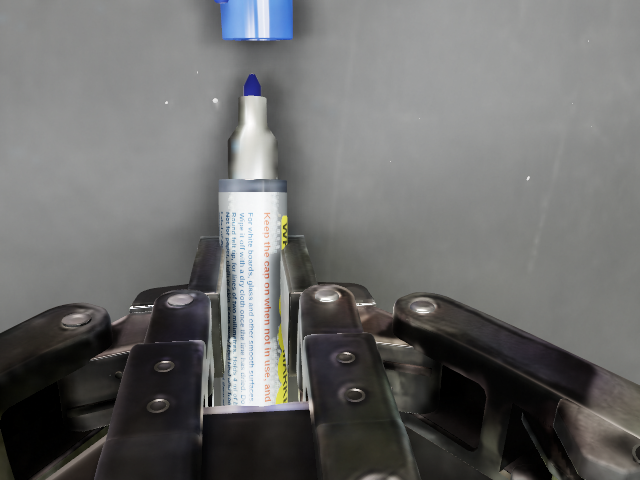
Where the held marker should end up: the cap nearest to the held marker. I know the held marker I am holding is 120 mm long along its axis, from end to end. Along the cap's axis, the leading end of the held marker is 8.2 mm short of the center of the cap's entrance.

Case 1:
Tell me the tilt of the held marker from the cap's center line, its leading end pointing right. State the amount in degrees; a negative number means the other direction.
2
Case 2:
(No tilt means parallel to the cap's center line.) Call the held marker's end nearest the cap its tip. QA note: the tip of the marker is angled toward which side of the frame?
Right
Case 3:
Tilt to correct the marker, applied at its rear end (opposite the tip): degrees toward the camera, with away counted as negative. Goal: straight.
-14°
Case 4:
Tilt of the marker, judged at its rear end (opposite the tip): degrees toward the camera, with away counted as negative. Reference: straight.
14°
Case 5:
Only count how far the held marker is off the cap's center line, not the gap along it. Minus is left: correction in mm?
2 mm
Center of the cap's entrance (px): [257, 39]
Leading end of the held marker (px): [252, 73]
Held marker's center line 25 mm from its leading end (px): [252, 170]
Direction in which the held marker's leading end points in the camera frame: [0.00, -1.00, -0.07]
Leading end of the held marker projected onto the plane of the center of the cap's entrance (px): [250, 40]
